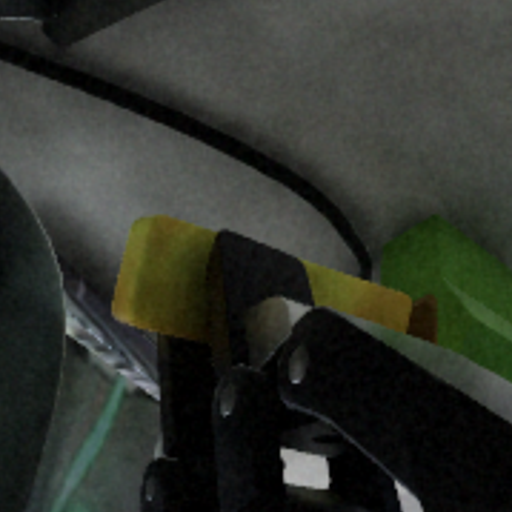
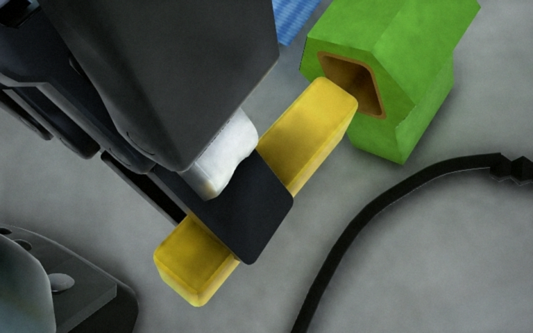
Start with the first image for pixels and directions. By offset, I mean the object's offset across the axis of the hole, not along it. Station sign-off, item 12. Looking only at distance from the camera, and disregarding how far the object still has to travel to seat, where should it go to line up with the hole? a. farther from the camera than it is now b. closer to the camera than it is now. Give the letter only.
a

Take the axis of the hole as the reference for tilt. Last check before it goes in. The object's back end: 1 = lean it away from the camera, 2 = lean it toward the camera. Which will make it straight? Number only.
1

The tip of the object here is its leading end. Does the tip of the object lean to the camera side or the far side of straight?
It leans to the far side, by 6°.

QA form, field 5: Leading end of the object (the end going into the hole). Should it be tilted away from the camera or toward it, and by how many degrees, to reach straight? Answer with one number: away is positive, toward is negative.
-6°

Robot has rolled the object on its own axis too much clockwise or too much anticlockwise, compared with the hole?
clockwise

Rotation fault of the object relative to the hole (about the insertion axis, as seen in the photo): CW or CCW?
CW

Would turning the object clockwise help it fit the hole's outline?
No.

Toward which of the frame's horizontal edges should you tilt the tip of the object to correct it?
Toward the bottom edge
